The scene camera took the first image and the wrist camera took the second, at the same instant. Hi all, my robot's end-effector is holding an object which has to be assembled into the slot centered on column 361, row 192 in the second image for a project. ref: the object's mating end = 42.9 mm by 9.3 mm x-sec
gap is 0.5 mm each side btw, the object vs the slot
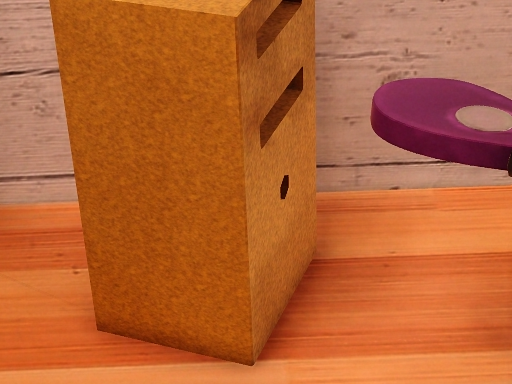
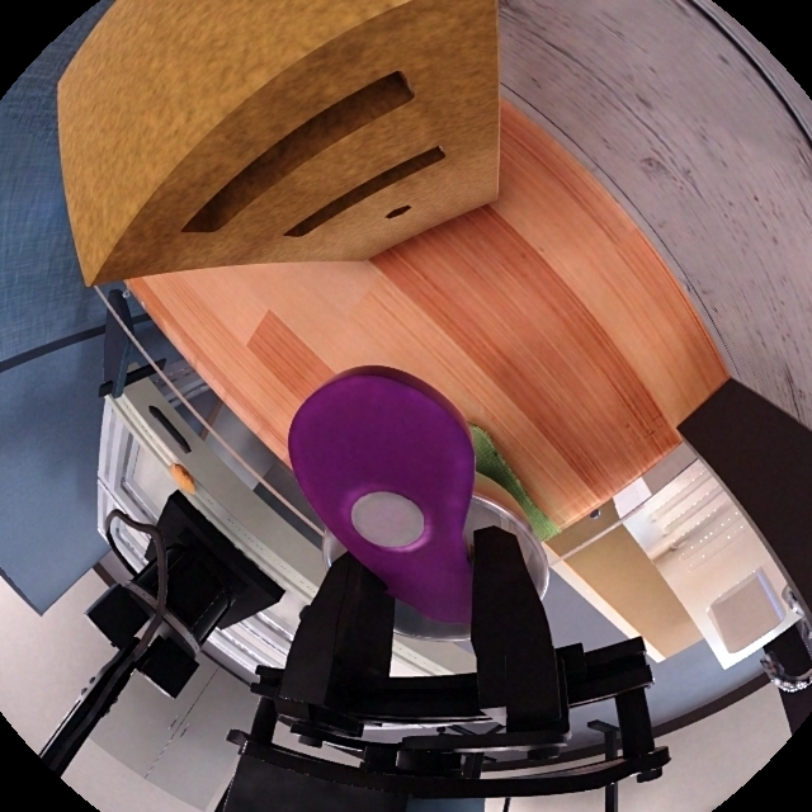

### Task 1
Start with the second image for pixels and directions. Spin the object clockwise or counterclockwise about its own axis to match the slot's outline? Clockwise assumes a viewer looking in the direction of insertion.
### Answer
counterclockwise

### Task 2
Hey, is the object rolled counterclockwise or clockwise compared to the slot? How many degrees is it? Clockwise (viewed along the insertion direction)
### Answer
clockwise, 6 degrees

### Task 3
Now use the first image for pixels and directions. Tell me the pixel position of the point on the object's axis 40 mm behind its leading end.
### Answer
(498, 127)

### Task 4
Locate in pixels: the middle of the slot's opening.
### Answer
(282, 106)

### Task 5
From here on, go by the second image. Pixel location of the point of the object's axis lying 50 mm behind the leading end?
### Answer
(425, 545)

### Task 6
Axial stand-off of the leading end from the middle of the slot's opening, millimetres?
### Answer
37.5 mm

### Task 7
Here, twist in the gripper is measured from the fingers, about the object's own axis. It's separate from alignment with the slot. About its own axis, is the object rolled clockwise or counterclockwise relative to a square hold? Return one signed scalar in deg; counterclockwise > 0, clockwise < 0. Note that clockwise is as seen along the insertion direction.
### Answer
-3

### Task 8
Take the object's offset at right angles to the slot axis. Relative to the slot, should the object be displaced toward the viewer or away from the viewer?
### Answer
Away from the viewer

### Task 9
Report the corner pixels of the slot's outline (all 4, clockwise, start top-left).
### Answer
(280, 235), (440, 144), (446, 157), (301, 237)

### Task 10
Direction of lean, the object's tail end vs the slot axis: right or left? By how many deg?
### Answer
left, 1 degree

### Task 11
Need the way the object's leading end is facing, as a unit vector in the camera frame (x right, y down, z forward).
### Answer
[-0.40, -0.87, -0.30]

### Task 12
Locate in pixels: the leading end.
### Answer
(337, 375)

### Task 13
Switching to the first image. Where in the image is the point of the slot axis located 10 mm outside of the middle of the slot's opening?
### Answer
(309, 110)

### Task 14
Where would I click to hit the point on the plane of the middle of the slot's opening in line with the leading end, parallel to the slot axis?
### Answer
(263, 85)

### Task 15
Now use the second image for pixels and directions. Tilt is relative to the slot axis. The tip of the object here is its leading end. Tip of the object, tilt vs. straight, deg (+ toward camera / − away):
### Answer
3°

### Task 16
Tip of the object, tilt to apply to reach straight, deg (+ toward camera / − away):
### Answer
-3°

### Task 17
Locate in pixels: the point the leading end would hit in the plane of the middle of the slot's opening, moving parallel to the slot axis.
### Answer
(264, 222)

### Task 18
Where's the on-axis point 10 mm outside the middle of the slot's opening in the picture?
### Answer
(378, 227)

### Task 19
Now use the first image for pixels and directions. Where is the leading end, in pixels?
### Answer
(373, 102)
